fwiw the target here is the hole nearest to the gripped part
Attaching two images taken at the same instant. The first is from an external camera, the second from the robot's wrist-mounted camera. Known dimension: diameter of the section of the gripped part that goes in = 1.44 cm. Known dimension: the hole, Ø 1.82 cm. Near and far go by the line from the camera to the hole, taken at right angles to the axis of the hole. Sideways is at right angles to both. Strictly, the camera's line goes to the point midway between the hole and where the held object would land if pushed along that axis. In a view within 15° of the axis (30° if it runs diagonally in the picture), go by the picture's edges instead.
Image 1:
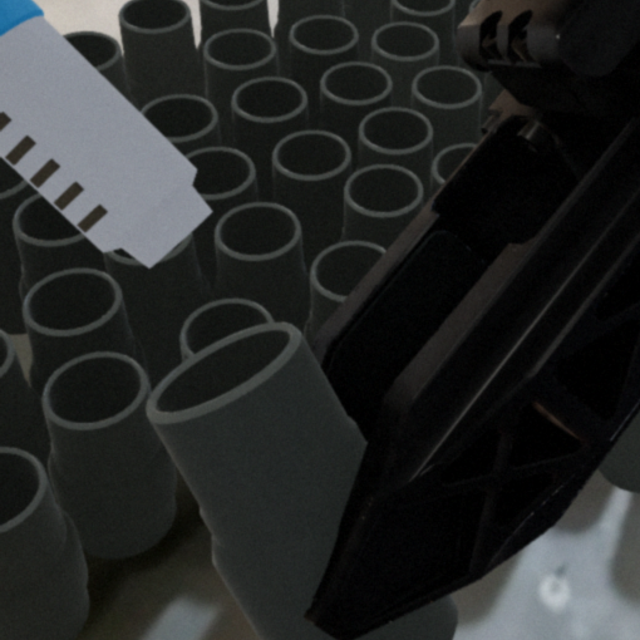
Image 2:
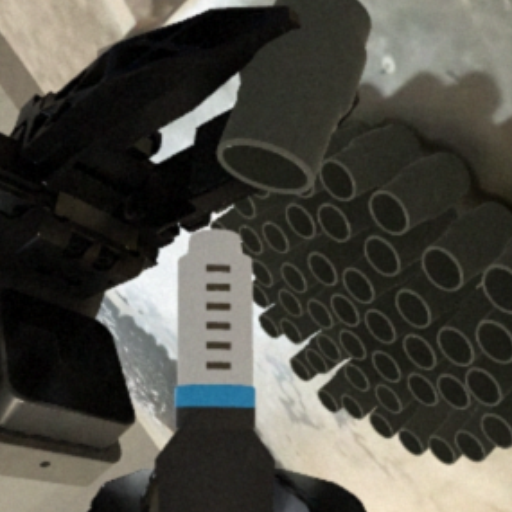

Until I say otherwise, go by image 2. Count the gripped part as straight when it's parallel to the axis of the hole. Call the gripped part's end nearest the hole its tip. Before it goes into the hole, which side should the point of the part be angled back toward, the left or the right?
It should be angled back toward the right.
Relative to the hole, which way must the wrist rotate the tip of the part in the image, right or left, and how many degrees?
Right, 19 degrees
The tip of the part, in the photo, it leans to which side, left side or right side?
left
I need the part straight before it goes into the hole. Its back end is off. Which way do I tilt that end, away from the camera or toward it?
Away from the camera.
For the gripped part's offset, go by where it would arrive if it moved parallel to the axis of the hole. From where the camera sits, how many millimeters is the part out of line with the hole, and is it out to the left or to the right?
4.5 mm, to the left
